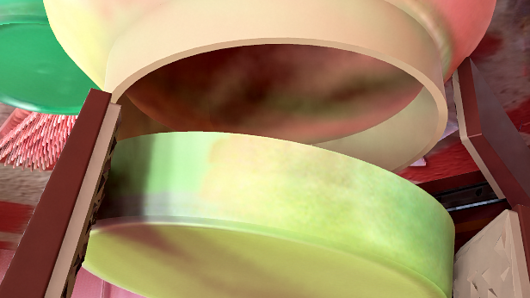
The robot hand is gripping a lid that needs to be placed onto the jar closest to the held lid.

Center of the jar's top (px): (276, 135)
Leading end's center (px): (267, 217)
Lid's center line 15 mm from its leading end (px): (255, 282)
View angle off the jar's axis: 63 degrees
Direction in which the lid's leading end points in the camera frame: [0.14, -0.88, 0.46]
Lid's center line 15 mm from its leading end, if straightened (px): (267, 282)
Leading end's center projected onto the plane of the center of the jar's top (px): (266, 150)
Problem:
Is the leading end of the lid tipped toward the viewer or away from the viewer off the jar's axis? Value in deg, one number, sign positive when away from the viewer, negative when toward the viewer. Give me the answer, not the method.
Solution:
0
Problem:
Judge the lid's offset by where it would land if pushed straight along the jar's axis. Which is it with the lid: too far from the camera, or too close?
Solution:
Too far from the camera, 8.1 mm.
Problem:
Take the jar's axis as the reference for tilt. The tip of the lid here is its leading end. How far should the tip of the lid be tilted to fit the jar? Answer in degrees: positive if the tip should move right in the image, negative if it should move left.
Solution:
-10°
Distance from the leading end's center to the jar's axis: 8.4 mm
